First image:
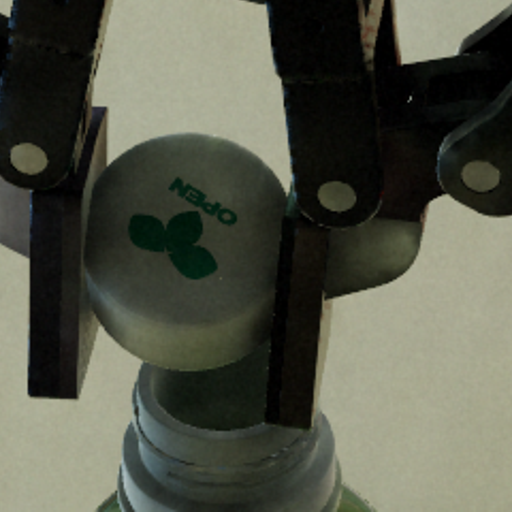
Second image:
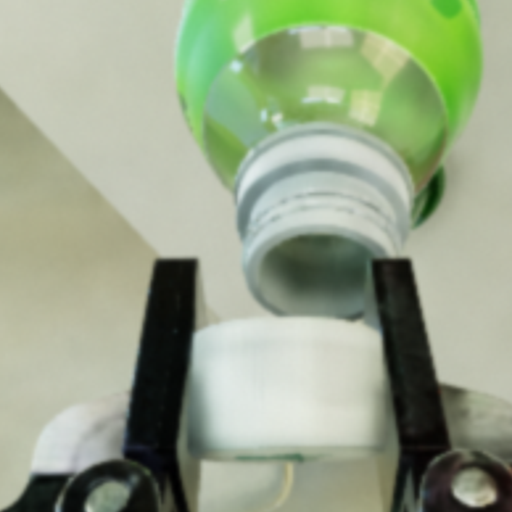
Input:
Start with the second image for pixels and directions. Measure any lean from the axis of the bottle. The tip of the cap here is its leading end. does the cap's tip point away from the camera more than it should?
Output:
no

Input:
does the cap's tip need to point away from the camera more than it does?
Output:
yes

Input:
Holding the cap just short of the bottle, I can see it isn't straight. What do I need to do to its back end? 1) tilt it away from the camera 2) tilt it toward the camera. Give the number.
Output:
2

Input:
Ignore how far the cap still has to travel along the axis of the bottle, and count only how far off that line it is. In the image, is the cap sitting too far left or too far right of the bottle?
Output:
Left

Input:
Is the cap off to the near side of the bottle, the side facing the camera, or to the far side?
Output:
near

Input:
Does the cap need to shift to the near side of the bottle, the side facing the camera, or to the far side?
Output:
far

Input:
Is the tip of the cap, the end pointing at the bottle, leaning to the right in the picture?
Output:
No

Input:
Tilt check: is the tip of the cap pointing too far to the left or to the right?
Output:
left

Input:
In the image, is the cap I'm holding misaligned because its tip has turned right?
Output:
No
